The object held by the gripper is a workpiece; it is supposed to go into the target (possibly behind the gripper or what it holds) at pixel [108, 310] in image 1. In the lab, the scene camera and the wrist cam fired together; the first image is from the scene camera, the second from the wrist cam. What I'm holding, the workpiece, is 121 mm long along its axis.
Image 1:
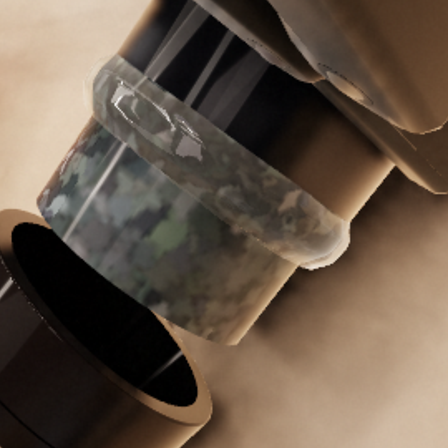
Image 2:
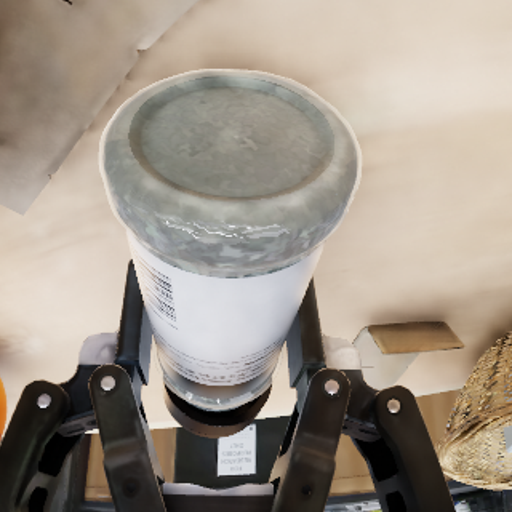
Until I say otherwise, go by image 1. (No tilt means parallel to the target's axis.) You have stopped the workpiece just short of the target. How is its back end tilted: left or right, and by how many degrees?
Left, 9°
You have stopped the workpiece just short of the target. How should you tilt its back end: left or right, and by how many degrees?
Right, 9°
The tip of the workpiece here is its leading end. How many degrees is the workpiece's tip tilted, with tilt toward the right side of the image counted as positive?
9°
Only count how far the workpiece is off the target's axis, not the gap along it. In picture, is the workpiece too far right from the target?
No
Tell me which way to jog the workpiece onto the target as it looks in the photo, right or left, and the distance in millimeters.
Right, 1.4 millimeters
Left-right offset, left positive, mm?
1.4 mm
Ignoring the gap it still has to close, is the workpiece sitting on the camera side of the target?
No
